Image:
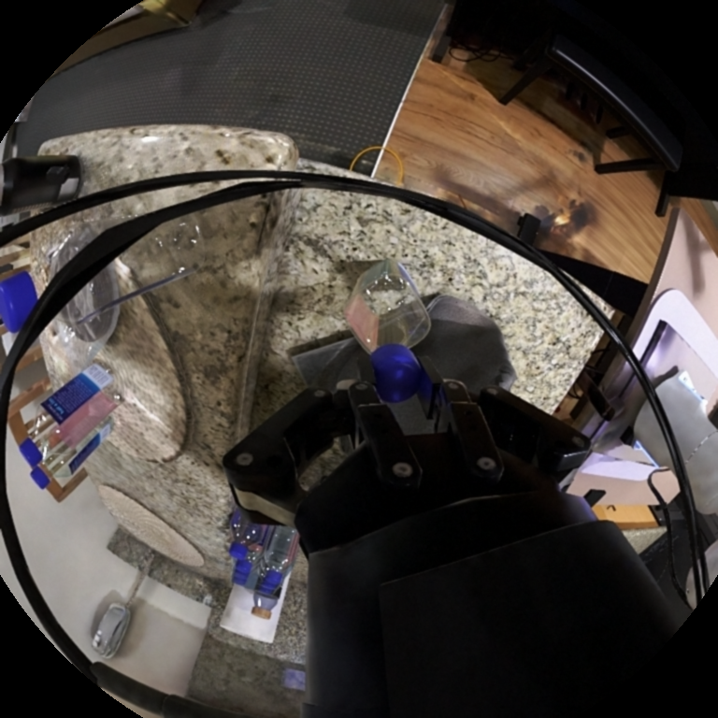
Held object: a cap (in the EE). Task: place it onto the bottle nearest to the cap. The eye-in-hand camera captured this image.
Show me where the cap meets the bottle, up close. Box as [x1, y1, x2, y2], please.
[330, 310, 430, 410]
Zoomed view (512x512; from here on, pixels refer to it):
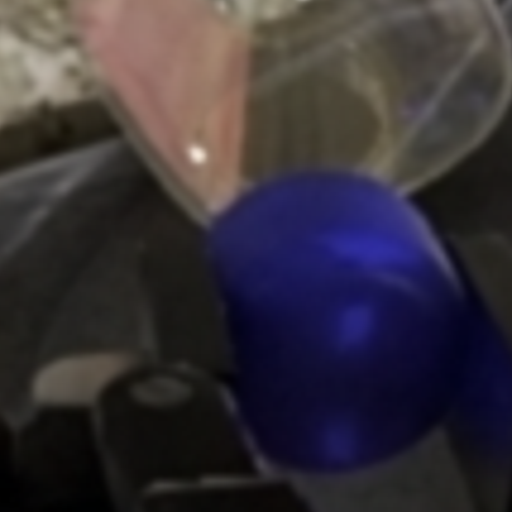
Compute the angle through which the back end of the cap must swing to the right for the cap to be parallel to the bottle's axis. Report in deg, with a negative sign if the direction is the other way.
-9
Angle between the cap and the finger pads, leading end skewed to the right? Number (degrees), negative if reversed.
-2
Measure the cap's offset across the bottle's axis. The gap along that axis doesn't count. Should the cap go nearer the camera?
Yes
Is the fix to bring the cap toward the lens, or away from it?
Toward the lens, 8.3 mm.
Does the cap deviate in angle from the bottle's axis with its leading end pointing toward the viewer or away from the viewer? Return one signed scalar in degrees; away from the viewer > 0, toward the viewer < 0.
+2
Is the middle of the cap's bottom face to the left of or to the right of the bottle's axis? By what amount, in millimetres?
Right, 2.6 mm
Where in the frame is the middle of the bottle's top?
(293, 164)
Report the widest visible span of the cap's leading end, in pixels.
261 px
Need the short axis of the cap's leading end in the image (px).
229 px
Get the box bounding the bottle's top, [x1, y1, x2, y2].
[194, 70, 393, 252]
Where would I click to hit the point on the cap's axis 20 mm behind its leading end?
(344, 373)
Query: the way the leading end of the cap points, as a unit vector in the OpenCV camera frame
[-0.07, -0.42, 0.91]
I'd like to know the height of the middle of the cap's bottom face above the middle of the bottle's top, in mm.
18.9 mm
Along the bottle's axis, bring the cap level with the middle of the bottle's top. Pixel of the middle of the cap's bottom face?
(313, 222)
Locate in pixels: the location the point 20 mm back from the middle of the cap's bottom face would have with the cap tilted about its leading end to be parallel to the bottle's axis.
(314, 379)
